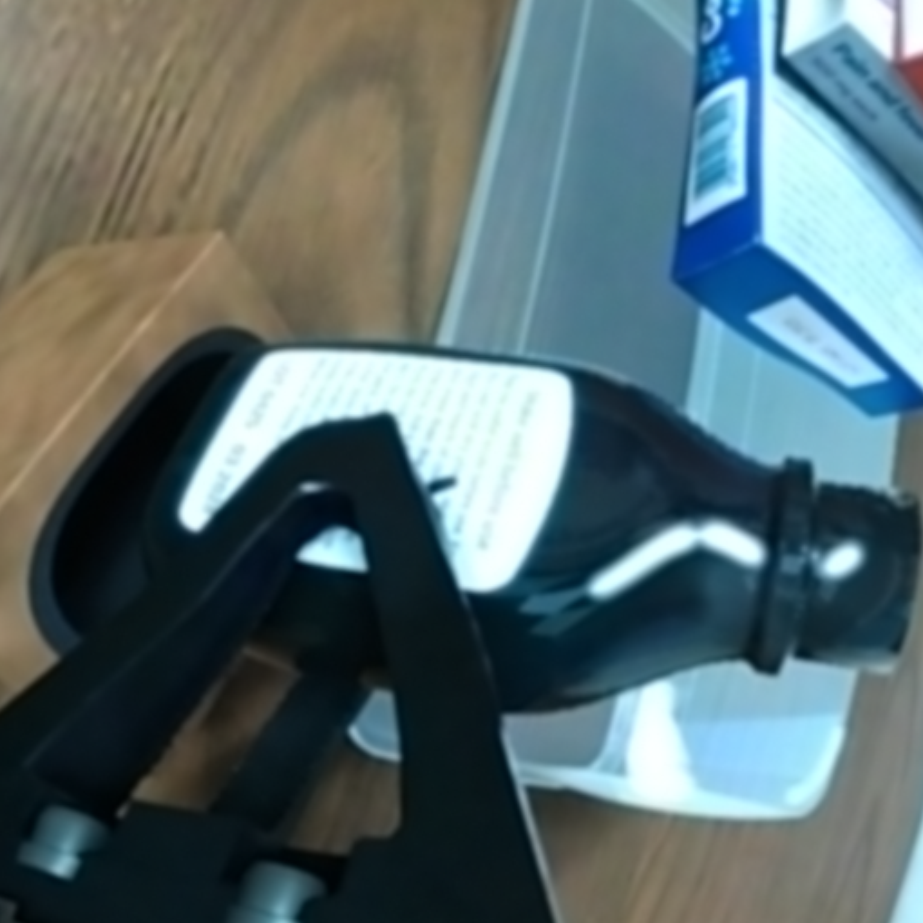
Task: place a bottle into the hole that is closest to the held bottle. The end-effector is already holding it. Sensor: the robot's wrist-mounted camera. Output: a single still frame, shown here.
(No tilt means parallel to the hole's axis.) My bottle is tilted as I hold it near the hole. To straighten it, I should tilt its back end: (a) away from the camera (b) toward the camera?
b
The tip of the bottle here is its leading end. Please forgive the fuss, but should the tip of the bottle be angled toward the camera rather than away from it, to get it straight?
No
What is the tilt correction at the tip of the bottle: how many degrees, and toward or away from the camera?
15° away from the camera
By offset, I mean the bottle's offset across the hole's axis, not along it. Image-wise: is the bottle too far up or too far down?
Too far up
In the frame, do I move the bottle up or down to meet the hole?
down
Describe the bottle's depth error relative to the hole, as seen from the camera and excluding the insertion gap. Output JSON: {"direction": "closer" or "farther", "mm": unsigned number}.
{"direction": "farther", "mm": 1.7}
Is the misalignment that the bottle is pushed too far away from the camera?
Yes
